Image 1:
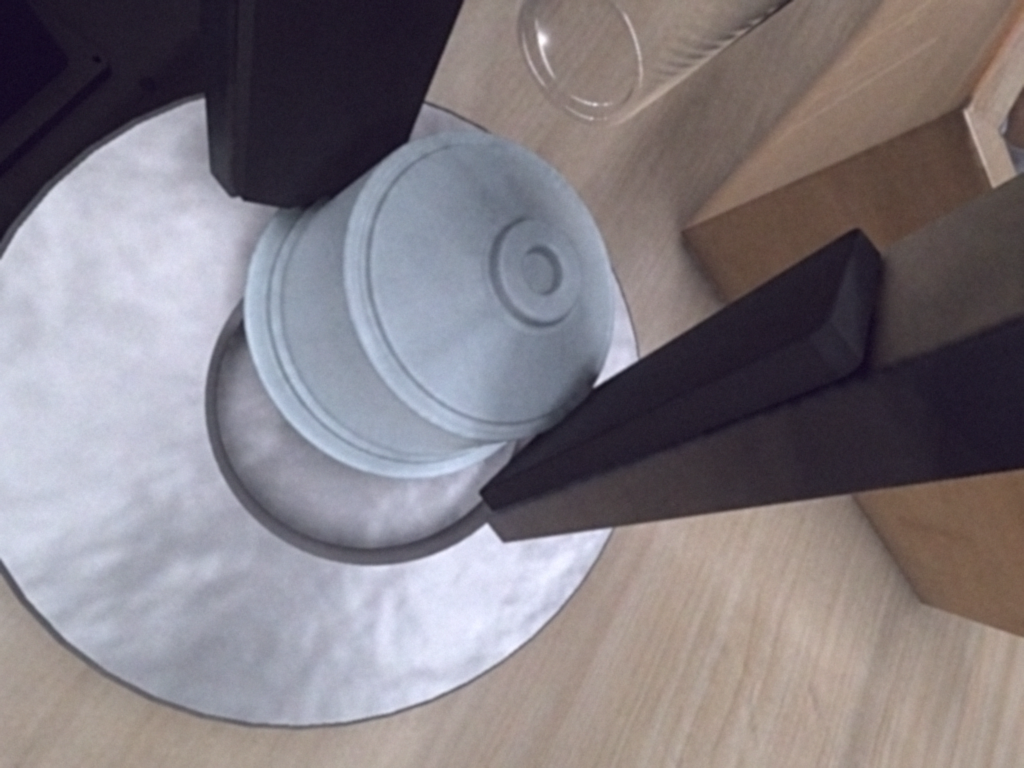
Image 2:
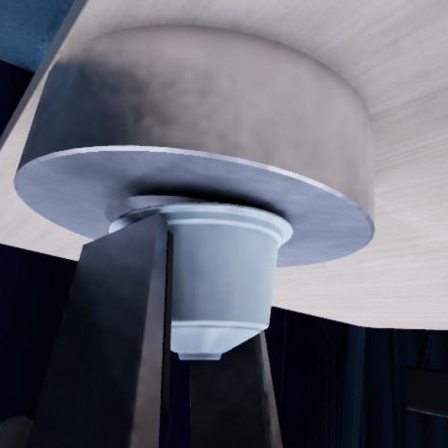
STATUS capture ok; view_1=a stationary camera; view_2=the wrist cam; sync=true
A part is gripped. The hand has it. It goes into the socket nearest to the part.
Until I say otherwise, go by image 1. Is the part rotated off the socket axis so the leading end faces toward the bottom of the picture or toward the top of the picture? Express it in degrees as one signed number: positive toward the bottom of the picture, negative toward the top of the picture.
1
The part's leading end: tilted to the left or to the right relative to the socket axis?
left
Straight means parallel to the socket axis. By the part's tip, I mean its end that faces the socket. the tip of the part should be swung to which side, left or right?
right
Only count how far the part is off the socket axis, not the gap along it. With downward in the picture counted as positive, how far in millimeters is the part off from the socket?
-14 mm
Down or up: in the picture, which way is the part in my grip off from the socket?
up
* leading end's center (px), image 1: (423, 322)
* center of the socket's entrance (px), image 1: (401, 398)
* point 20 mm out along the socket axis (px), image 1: (428, 400)
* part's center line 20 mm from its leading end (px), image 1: (475, 299)
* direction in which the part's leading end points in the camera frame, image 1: [-0.53, 0.04, 0.85]
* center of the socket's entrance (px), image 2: (192, 228)
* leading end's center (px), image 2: (201, 230)
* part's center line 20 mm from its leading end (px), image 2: (200, 297)
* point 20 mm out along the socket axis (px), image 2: (184, 288)
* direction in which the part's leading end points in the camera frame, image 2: [0.00, -0.93, 0.37]
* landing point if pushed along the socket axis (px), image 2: (202, 217)
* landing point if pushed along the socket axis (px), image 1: (418, 325)
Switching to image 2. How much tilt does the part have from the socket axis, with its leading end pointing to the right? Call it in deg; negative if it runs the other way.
-7
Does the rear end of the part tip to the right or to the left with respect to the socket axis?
right
